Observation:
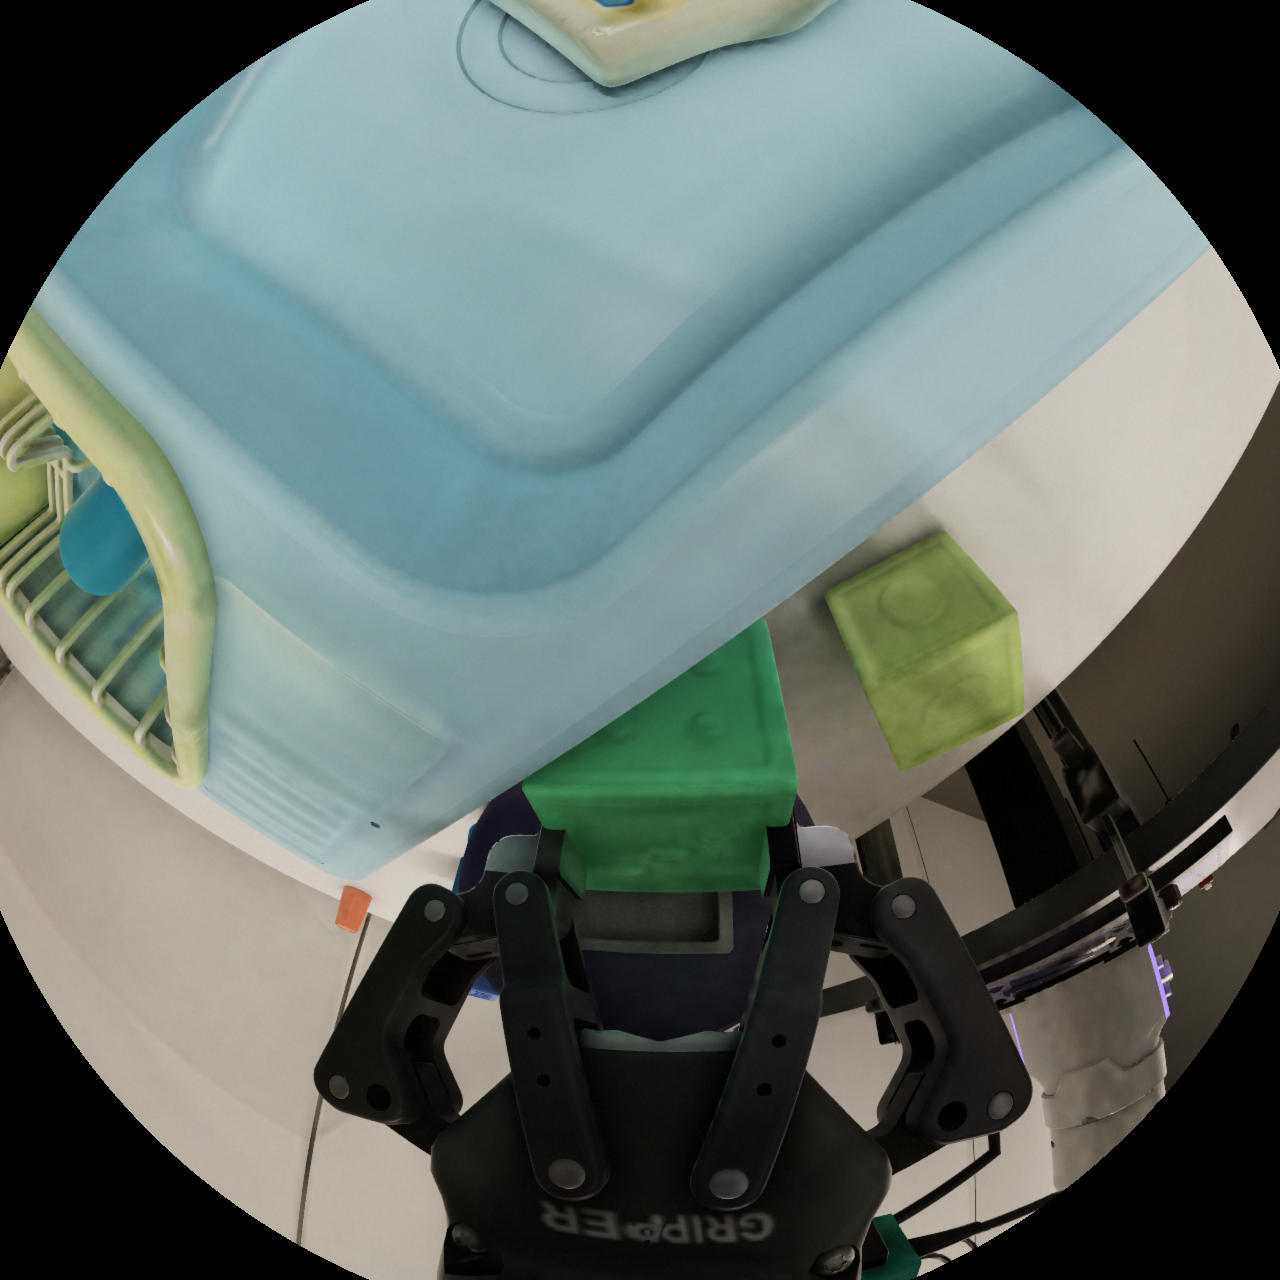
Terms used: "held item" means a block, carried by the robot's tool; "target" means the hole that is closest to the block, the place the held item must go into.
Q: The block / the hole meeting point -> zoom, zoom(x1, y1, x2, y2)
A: zoom(430, 660, 890, 1120)
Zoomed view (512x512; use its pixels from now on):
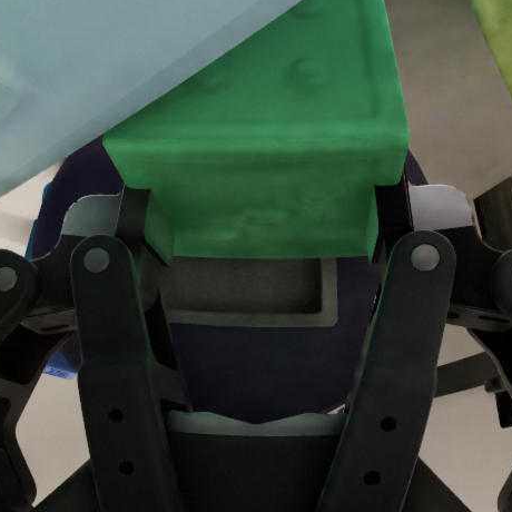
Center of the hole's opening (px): (229, 227)
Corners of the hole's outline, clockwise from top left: (154, 150), (319, 151), (323, 313), (125, 304)
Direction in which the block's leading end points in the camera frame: [0.11, 0.78, 0.61]

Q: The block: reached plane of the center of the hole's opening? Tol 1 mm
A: No
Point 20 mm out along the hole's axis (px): (221, 198)
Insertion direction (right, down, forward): [0.10, 0.78, 0.62]
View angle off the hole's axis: 25°
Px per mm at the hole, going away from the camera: 2.8

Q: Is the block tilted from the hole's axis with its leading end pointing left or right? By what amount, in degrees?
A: Right, 1°

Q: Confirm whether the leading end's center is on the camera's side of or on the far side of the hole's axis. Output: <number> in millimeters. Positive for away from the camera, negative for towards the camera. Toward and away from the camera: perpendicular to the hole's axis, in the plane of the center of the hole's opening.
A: +4.1

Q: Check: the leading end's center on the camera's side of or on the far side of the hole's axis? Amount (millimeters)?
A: Far side, 4.1 mm
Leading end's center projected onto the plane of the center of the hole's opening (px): (278, 207)
